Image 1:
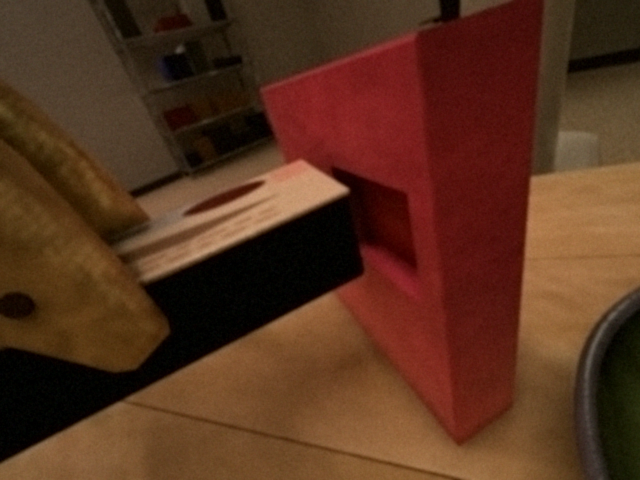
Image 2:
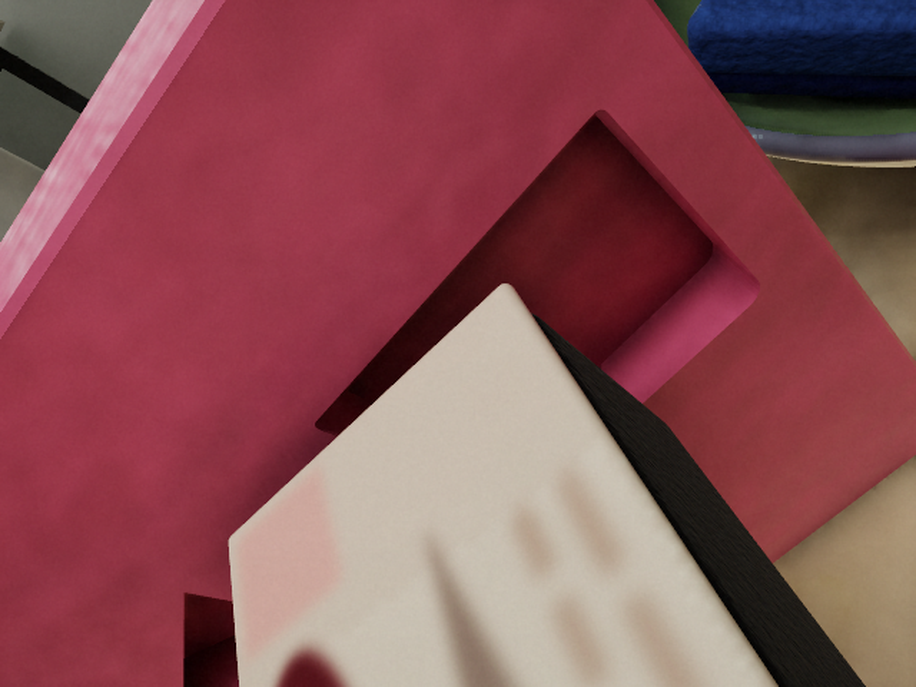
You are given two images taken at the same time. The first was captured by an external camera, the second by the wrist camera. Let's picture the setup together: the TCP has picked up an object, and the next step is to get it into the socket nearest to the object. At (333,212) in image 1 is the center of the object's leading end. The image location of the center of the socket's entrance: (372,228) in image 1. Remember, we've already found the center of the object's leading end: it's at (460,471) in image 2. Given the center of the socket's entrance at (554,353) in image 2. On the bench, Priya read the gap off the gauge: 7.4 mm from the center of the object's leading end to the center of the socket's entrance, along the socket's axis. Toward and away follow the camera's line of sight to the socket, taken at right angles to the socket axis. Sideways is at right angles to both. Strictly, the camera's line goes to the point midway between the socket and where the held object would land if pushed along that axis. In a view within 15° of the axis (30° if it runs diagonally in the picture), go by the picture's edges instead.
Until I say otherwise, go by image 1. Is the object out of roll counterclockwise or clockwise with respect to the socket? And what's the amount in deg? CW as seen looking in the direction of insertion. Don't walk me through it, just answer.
4 deg clockwise

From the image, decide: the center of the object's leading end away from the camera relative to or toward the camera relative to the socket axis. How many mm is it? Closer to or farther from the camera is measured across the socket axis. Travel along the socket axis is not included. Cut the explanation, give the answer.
14.3 mm away

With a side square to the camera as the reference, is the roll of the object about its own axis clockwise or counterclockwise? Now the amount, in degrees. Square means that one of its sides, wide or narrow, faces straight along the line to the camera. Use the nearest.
30 deg clockwise

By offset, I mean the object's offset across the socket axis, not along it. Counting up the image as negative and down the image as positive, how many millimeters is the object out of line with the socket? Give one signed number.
-12.9 mm

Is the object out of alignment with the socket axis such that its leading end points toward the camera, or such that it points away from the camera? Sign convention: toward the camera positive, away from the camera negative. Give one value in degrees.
1

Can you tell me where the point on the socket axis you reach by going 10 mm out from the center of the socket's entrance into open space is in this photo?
(350,239)

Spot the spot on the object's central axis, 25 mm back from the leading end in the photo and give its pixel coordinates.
(280,237)

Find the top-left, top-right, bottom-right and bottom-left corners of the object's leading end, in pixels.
(301,158), (349,188), (369,274), (322,227)

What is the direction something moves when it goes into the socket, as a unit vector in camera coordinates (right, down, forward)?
[0.88, -0.42, 0.21]

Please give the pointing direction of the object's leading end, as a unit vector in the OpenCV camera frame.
[0.89, -0.42, 0.20]

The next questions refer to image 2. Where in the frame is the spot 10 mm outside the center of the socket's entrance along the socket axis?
(587,401)

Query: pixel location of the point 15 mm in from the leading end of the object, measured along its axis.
(499,567)

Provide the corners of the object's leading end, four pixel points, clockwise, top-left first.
(224,537), (502,277), (663,414), (431,600)

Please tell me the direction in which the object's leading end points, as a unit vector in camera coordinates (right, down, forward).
[-0.31, -0.61, 0.73]

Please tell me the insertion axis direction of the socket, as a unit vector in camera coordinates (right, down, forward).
[-0.31, -0.60, 0.74]

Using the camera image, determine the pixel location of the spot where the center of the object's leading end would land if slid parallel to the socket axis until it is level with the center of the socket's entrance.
(443,432)

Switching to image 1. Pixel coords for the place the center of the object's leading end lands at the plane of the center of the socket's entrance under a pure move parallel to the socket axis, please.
(347,206)
